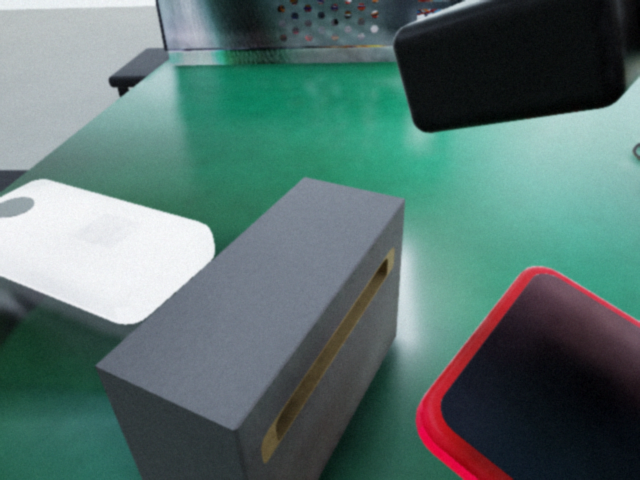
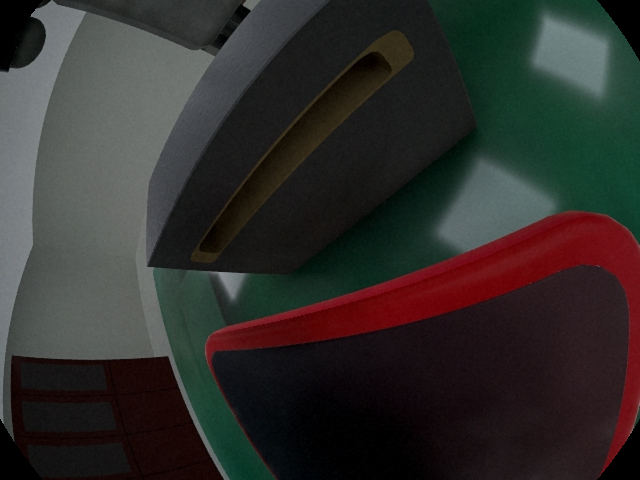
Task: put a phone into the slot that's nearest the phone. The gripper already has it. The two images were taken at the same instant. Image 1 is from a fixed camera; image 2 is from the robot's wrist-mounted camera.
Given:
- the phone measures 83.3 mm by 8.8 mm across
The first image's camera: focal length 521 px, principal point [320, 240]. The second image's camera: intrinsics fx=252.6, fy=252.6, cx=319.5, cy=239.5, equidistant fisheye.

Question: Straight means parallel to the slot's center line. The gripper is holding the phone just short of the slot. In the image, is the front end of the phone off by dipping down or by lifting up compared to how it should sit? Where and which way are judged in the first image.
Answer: up

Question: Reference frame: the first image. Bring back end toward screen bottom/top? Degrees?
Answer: Toward screen top, 19°

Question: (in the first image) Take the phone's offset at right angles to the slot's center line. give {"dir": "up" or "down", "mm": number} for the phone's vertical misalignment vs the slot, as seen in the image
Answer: {"dir": "up", "mm": 14.7}
